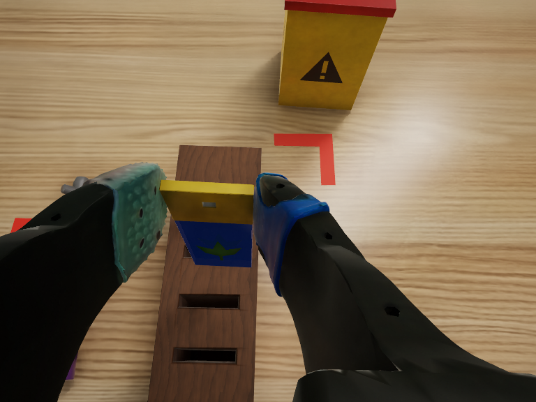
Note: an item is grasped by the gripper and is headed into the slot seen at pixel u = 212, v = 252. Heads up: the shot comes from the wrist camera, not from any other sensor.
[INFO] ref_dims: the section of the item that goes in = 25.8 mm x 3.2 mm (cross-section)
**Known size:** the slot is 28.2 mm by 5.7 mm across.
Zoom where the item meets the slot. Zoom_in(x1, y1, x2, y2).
zoom_in(140, 160, 290, 310)
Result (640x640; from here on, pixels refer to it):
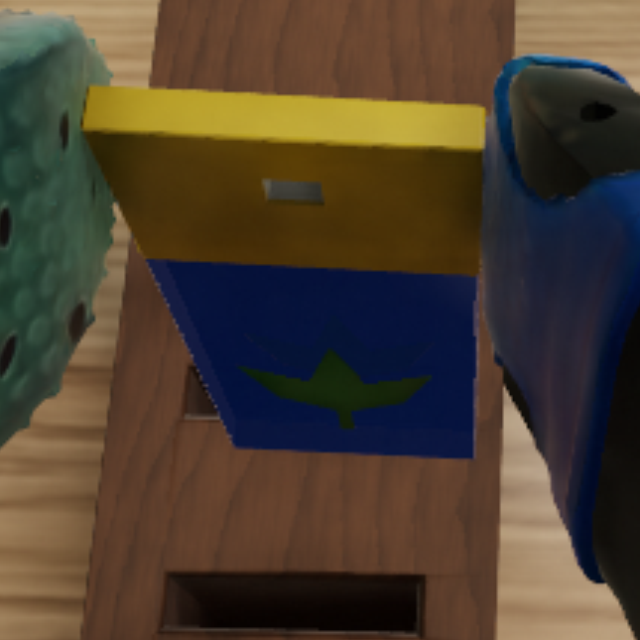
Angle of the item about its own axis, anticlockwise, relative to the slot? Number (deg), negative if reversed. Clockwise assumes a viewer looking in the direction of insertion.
-1
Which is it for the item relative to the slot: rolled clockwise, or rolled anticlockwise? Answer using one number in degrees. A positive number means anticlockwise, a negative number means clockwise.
-1
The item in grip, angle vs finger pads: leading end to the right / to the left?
Right
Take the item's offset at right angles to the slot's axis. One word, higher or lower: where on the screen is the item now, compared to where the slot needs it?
lower
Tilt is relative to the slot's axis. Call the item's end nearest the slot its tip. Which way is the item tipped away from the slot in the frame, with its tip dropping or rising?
dropping
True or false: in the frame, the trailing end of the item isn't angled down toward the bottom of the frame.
True
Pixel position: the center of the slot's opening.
(307, 394)
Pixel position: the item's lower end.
(355, 440)
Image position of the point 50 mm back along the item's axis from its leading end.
(317, 265)
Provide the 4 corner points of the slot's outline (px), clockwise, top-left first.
(186, 363), (432, 371), (430, 424), (180, 417)
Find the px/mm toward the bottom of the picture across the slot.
8.3
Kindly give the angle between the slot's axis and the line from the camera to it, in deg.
16 degrees
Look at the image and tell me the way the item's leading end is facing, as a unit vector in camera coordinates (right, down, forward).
[-0.04, 0.42, 0.90]
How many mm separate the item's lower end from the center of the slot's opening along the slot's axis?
15 mm
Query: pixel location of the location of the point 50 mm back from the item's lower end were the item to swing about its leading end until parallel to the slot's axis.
(309, 296)
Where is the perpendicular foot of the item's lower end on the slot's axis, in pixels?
(294, 360)
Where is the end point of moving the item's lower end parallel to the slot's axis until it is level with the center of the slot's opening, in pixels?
(364, 468)
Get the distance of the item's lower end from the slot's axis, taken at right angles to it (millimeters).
11 mm
